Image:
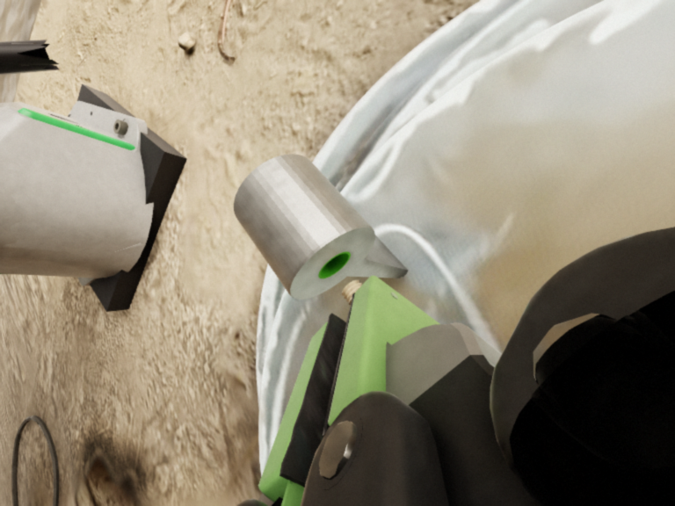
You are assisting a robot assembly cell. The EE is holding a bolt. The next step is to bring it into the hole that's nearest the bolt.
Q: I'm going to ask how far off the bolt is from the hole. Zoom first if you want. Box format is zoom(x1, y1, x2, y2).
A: zoom(290, 220, 390, 320)
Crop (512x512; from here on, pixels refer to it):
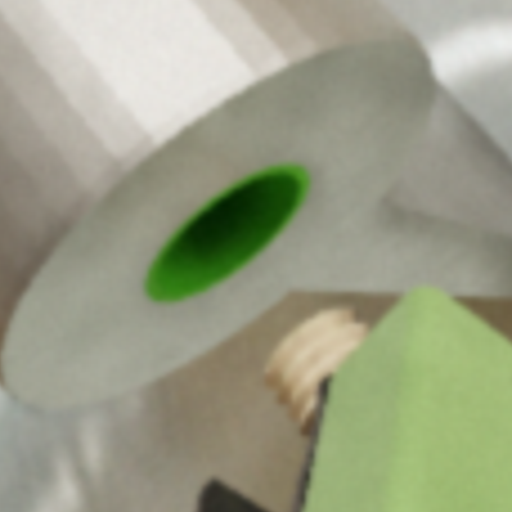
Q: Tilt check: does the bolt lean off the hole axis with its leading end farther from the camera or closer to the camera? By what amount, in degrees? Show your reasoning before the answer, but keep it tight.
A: Leading end at x=307, y=341
10 mm back along its center line: x=432, y=501
If it were straight, that would be at x=434, y=501
The difference has a component of 1.6 px closer to the camera
At about 3.54 px/mm, that's 1.6 / 3.54 = 0.5 mm
Its rear end leans asin(0.5 / 10) = 3° that way, so its leading end points farther from the camera
=> Farther, 3 degrees
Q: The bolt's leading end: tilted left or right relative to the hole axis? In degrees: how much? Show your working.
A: Leading end at x=307, y=341
10 mm back along its center line: x=432, y=501
If it were straight, that would be at x=434, y=501
The difference has a component of 2.0 px left
At about 21.27 px/mm, that's 2.0 / 21.27 = 0.1 mm
Its rear end leans asin(0.1 / 10) = 1° that way, so its leading end points right
=> Right, 1 degree
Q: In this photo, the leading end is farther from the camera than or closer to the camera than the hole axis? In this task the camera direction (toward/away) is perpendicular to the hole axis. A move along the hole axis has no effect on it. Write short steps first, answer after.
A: Leading end at x=307, y=341, hole at x=228, y=234
Gap along the axis ≈ 5.4 mm
Pushed straight in, it lands at x=243, y=261
Its miss has a component of 30.3 px farther from the camera
Scale that way ≈ 7.08 px/mm
Offset = 30.3 / 7.08 = 4.3 mm
=> Farther
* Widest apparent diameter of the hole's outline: 177 px
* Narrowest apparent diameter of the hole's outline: 64 px
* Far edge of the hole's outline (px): x=247, y=258
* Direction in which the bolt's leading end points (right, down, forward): [-0.57, -0.70, 0.43]
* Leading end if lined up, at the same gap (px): x=295, y=317
